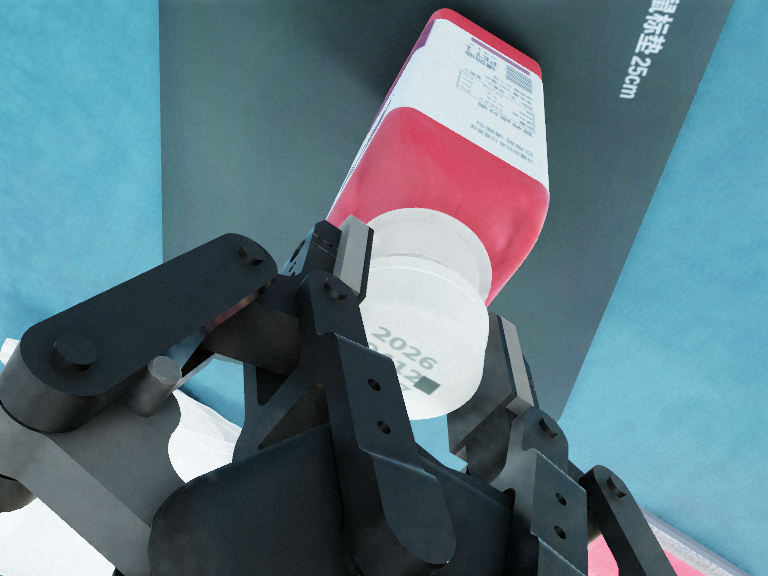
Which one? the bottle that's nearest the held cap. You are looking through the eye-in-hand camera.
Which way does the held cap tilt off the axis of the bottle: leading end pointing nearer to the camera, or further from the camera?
nearer

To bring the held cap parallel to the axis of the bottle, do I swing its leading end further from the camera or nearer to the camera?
further

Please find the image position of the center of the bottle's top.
[409, 310]

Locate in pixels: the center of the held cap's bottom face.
[408, 318]

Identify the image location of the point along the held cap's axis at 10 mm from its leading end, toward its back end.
[402, 346]

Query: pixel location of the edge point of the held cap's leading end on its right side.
[487, 336]

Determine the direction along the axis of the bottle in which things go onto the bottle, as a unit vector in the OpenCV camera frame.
[0.16, -0.55, 0.82]

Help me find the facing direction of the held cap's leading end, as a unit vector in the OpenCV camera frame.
[0.18, -0.64, 0.75]

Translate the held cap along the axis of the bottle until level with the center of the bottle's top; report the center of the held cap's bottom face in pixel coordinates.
[410, 310]
